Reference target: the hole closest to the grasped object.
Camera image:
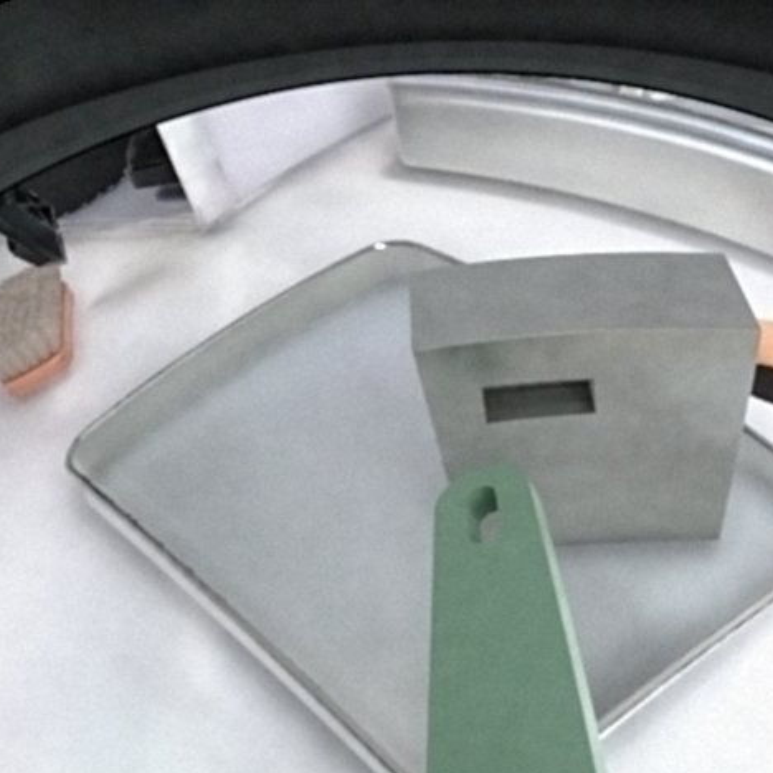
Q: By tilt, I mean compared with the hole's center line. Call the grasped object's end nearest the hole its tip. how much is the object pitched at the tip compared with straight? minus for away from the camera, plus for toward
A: -13°

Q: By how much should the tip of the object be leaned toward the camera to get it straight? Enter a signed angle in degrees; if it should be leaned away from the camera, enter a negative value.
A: 13°

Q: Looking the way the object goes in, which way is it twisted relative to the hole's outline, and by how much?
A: Counterclockwise, 15°

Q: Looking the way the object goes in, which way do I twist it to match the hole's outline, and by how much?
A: Clockwise, 15°

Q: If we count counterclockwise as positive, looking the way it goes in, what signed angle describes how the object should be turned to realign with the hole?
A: -15°

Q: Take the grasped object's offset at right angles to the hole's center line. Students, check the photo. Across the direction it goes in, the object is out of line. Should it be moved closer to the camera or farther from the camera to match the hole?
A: Closer

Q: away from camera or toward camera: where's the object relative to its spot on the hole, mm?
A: away from camera, 4.3 mm

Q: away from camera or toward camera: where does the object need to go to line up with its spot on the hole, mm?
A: toward camera, 4.3 mm

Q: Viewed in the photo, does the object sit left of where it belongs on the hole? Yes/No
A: Yes

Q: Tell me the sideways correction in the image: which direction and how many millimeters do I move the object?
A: Right, 14.3 mm
